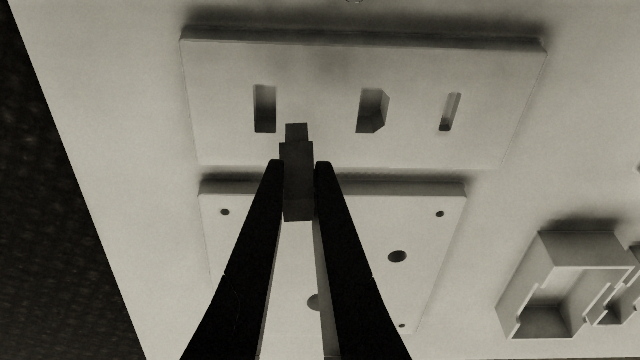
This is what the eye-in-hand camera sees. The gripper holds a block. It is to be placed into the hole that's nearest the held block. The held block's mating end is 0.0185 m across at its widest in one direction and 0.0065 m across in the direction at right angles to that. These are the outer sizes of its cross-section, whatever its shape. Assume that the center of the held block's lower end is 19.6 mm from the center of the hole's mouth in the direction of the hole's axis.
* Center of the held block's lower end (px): (298, 145)
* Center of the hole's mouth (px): (265, 109)
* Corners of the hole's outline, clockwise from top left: (252, 84), (276, 85), (276, 133), (254, 132)
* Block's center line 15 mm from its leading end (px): (298, 181)
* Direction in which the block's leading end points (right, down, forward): [-0.03, -0.74, 0.67]
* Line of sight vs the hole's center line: 34 degrees
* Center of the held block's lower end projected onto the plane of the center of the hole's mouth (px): (297, 109)
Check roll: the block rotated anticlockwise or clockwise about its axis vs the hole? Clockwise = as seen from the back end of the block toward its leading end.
Anticlockwise
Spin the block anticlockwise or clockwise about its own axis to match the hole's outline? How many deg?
Clockwise, 6 degrees
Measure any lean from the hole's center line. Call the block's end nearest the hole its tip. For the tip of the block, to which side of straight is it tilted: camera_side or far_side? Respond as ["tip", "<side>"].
["tip", "camera_side"]
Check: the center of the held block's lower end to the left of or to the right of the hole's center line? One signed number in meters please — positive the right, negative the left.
0.011
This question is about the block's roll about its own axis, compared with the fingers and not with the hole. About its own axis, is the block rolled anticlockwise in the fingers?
Yes
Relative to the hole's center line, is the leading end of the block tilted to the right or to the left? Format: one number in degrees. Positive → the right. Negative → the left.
0
